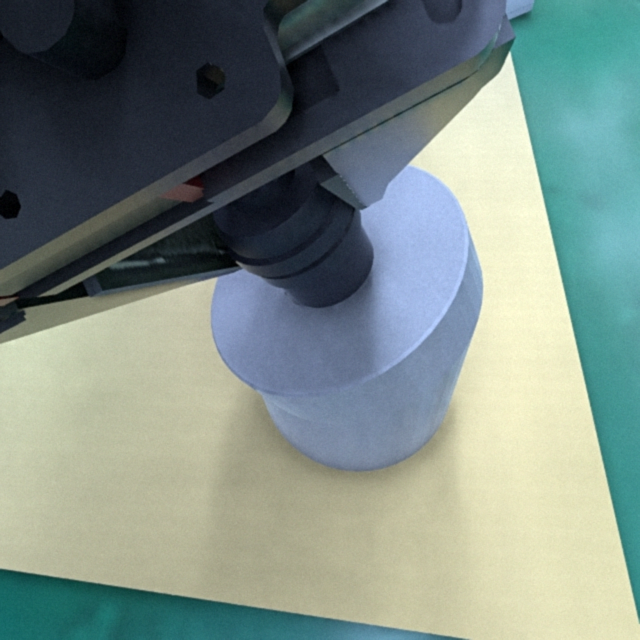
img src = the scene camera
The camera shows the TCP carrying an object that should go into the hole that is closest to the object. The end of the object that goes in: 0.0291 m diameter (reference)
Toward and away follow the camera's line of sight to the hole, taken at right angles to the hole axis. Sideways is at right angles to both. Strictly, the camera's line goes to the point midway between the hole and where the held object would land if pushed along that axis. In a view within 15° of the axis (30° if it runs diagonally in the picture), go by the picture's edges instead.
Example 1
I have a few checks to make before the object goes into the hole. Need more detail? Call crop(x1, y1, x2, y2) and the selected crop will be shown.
crop(180, 130, 460, 410)
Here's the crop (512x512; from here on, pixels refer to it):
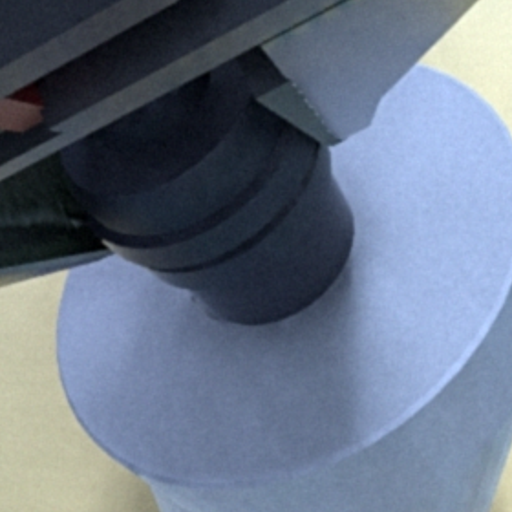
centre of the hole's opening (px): (264, 246)
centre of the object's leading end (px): (270, 246)
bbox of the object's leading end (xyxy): [193, 172, 354, 325]
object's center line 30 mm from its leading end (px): (176, 129)
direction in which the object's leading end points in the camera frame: [0.43, 0.43, 0.79]
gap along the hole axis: 3.3 mm
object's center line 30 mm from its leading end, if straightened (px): (175, 119)
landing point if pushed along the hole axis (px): (279, 258)
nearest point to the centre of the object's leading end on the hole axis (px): (255, 235)

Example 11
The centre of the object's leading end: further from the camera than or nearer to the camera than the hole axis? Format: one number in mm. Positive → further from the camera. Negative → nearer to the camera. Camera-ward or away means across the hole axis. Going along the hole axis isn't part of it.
-4.2

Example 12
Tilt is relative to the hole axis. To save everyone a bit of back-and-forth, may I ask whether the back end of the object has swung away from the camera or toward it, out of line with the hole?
Toward

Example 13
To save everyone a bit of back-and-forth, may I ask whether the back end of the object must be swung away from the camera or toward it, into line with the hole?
Away
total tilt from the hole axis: 4°
